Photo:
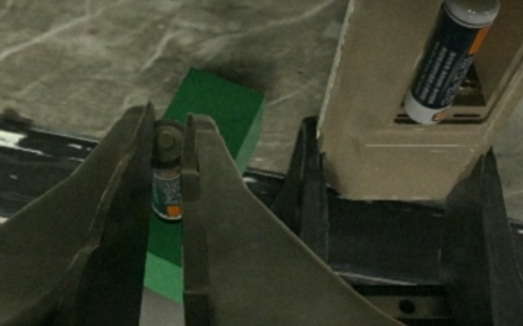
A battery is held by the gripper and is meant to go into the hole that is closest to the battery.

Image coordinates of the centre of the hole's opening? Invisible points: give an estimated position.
[173, 202]

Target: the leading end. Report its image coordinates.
[173, 198]

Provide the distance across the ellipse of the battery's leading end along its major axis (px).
43

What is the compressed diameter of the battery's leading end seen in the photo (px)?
42

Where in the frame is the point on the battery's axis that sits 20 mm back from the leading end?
[170, 175]

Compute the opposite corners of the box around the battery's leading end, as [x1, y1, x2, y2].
[151, 177, 194, 220]

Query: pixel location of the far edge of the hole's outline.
[172, 182]

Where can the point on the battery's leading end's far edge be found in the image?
[172, 177]

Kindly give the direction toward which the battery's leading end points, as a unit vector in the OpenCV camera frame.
[0.00, 0.49, 0.87]

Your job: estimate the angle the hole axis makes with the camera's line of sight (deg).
25

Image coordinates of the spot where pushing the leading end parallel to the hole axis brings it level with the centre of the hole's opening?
[173, 204]

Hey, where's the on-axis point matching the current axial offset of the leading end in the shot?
[172, 197]

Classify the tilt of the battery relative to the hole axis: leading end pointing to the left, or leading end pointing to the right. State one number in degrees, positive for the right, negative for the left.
1

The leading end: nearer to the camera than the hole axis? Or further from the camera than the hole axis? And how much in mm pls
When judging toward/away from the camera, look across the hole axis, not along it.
0 mm

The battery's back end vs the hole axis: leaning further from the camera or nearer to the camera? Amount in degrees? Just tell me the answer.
11° nearer

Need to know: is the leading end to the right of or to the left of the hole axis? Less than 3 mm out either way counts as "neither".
neither

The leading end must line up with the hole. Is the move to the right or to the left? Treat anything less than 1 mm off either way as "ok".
ok
